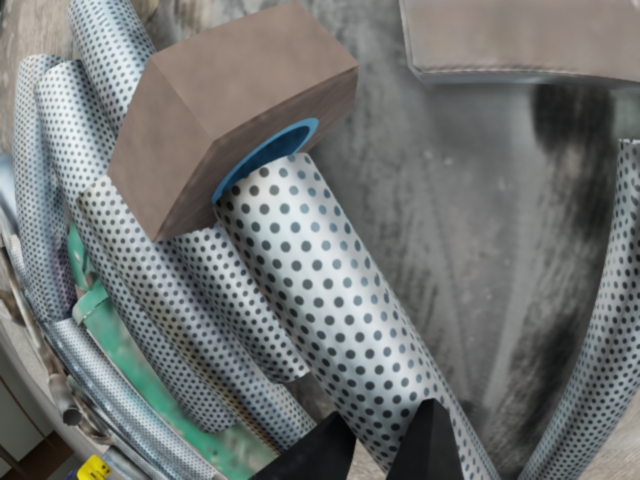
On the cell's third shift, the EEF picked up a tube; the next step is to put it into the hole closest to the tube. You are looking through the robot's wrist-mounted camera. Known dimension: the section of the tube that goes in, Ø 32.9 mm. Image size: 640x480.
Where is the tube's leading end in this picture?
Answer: (261, 184)
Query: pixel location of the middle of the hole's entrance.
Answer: (266, 162)
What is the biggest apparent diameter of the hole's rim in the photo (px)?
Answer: 111 px
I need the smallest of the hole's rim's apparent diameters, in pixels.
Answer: 24 px
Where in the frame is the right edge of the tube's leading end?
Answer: (309, 156)
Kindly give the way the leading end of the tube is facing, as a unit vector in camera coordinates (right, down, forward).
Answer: [-0.51, -0.86, 0.00]
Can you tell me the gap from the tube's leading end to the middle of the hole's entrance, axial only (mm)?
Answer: 5 mm
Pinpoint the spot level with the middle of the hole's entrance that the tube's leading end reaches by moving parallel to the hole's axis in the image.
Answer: (252, 172)
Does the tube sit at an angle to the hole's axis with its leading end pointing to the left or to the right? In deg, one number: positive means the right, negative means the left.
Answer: 8
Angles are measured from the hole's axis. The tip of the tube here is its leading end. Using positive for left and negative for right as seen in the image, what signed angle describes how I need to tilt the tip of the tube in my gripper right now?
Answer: 8°
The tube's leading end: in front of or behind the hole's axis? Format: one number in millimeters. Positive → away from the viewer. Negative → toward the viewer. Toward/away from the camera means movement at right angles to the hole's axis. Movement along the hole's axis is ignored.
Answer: -1
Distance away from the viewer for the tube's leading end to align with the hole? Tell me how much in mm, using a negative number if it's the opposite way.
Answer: 1
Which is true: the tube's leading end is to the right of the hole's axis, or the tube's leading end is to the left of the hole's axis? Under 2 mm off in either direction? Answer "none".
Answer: Left
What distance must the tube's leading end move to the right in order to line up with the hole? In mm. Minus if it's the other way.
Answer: 5
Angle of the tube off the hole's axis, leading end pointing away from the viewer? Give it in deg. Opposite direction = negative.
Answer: 4
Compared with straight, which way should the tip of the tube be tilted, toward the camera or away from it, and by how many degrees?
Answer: Toward the camera, 4°
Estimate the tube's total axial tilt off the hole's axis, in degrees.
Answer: 9 deg
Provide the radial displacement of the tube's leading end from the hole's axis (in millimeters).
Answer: 5 mm
